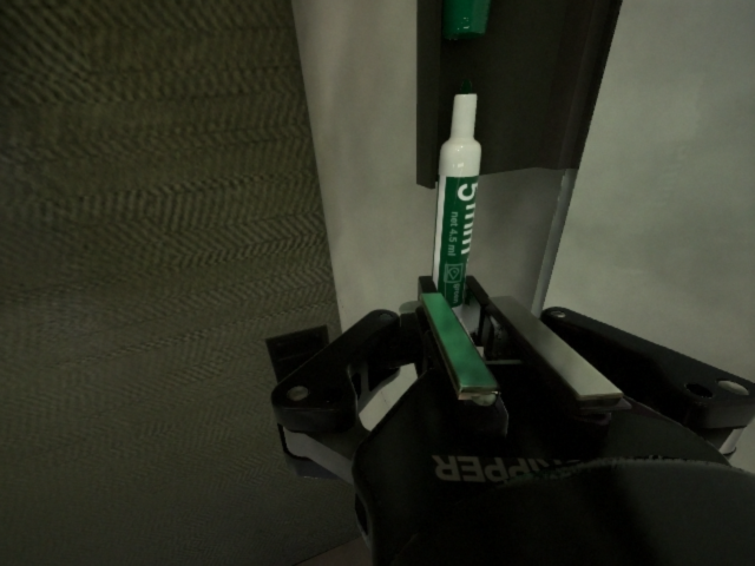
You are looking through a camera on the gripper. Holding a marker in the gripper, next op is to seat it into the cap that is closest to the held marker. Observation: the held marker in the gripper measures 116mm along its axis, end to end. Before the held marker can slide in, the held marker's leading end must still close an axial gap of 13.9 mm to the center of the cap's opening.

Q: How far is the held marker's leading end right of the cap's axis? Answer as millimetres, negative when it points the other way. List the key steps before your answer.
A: Leading end at (467, 79), cap at (463, 35)
Gap along the axis ≈ 13.9 mm
Pushed straight in, it lands at (471, 34)
Its miss has a component of 8.0 px right
Scale that way ≈ 2.79 px/mm
Offset = 8.0 / 2.79 = 2.9 mm
Answer: 2.9
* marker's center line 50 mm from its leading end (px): (455, 207)
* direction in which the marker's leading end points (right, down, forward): [-0.03, -0.88, -0.48]
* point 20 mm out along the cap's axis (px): (457, 97)
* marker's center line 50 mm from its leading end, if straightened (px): (454, 206)
